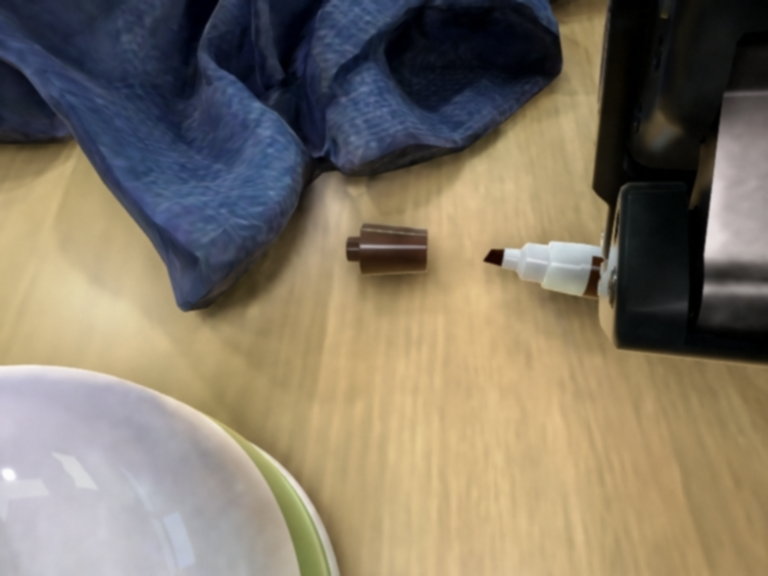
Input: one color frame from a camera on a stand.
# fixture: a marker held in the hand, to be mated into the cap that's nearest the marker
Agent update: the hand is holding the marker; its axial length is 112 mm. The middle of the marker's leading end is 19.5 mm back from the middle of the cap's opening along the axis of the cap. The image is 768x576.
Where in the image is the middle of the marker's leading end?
x=483, y=256

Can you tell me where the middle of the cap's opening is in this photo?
x=427, y=250

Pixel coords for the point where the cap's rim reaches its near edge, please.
x=427, y=250

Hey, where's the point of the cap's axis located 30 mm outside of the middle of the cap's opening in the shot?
x=513, y=252

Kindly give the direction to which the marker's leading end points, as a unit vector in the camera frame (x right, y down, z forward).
[-0.97, -0.17, 0.19]

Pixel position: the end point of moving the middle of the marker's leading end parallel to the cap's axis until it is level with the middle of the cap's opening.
x=426, y=255

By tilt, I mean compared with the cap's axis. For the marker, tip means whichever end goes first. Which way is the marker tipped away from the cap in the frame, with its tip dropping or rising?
rising

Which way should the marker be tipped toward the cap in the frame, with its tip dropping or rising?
dropping

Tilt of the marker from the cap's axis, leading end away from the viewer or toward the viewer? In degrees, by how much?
Away, 7°

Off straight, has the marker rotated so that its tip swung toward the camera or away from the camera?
Away from the camera
